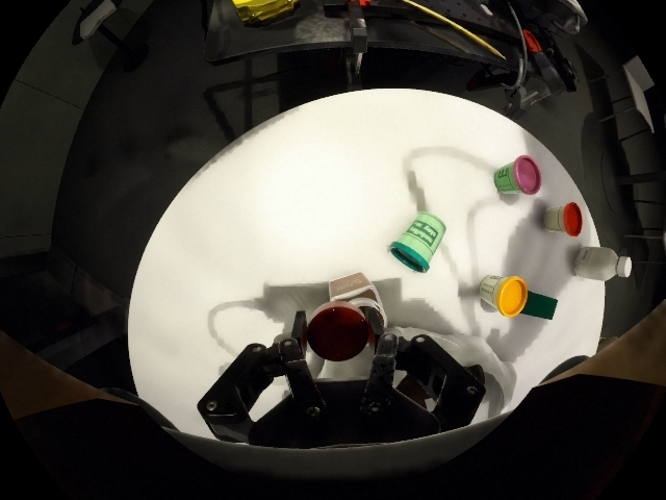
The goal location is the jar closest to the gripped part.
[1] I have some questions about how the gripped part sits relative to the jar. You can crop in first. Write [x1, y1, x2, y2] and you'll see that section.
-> [240, 210, 430, 400]
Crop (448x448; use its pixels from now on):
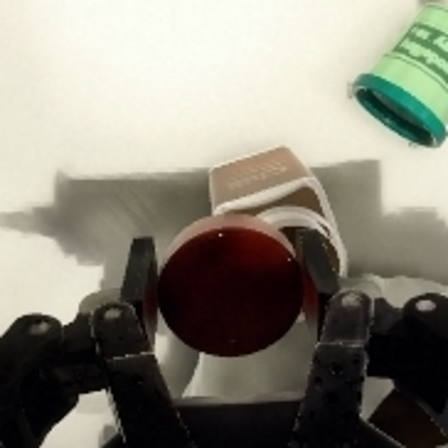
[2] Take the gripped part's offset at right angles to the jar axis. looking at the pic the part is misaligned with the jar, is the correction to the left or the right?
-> to the right
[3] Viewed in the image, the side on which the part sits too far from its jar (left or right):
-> Left
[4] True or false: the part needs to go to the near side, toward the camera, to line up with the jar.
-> False
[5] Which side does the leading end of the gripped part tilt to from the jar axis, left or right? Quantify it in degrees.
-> Right, 1°
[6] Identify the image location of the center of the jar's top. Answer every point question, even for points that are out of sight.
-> (291, 272)
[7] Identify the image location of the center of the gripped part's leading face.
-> (229, 277)
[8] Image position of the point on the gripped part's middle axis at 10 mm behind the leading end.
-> (230, 290)
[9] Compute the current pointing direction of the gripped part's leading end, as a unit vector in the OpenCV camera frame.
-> [-0.02, -0.10, 1.00]
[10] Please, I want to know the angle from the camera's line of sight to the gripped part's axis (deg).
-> 23°
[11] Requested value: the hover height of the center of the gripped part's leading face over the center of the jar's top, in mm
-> 4.3 mm
